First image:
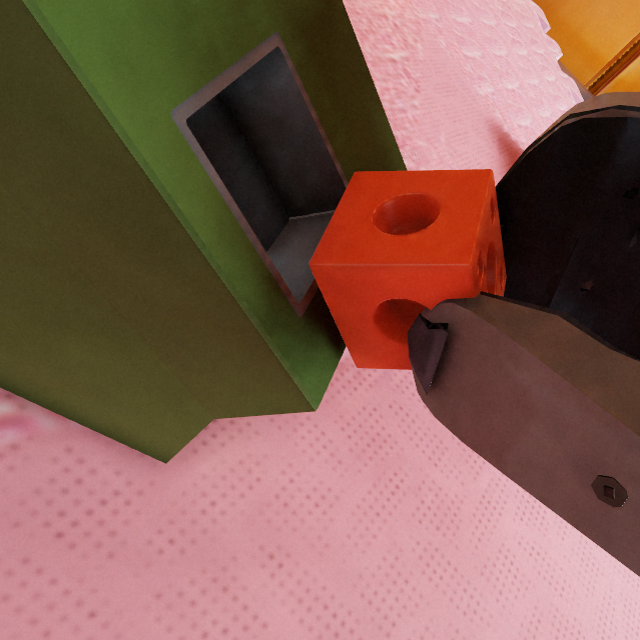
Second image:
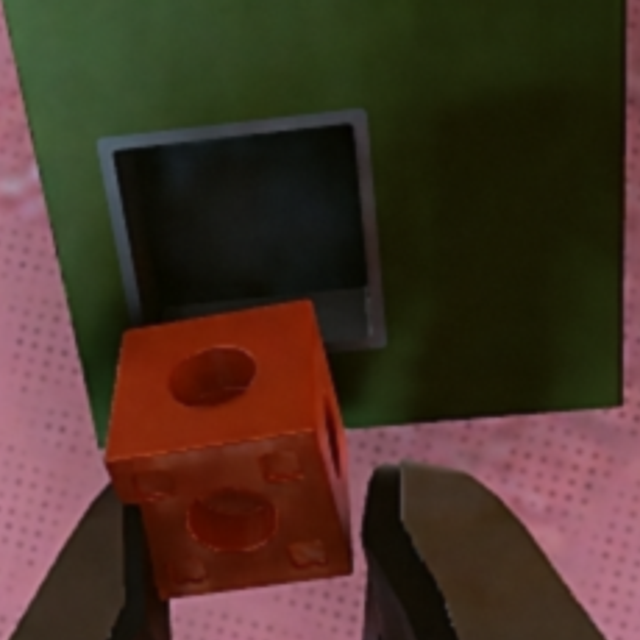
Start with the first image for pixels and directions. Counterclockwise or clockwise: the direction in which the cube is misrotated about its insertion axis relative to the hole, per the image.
counterclockwise

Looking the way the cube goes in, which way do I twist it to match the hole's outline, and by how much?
Clockwise, 6°

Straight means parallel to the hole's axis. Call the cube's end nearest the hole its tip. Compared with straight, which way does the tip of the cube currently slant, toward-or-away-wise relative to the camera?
Toward the camera

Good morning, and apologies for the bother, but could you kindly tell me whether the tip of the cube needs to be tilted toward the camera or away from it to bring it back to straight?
Away

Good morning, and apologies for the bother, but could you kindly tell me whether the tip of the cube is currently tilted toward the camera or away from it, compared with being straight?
Toward

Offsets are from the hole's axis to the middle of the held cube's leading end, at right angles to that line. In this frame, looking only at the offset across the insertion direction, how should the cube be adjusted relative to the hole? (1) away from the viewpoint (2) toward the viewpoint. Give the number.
2

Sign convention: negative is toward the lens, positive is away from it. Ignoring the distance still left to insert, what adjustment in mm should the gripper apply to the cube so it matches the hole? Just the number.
-4.2

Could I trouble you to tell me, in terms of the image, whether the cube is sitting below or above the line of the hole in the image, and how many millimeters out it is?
Below, 13.9 mm

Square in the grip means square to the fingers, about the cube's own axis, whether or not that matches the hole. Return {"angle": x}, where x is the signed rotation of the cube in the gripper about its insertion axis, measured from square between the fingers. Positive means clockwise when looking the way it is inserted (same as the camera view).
{"angle": -9}

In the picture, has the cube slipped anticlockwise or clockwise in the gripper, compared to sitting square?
anticlockwise

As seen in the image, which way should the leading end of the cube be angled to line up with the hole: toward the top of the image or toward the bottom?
bottom

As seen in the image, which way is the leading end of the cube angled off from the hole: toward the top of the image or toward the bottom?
top
